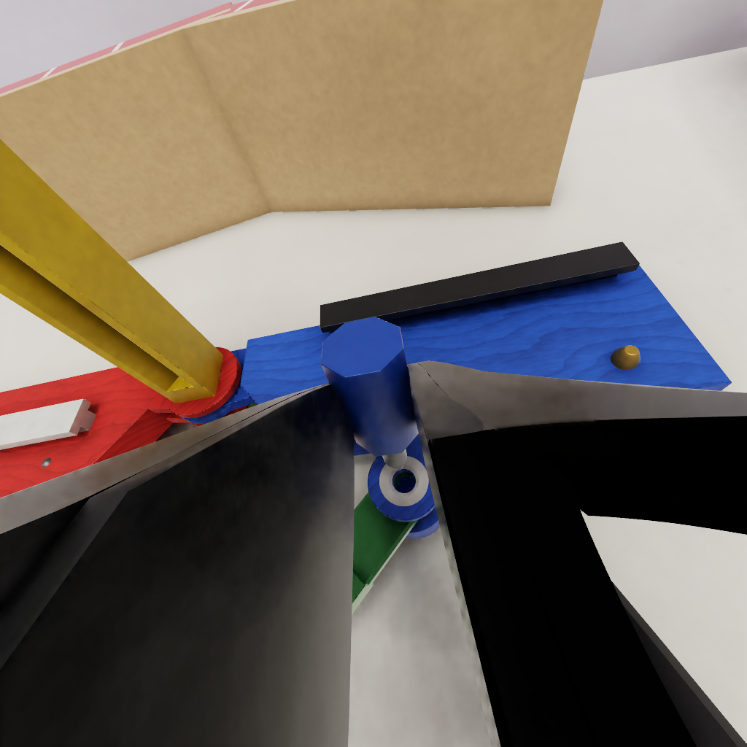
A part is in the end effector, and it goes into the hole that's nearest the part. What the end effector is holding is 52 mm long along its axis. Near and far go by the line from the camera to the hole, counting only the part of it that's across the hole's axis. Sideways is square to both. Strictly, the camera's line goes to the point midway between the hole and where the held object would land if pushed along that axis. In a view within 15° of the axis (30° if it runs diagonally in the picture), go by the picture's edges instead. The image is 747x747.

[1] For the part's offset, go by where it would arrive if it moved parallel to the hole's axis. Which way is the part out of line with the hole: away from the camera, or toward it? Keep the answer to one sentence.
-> It is out of line away from the camera.
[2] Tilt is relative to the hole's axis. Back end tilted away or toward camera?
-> away
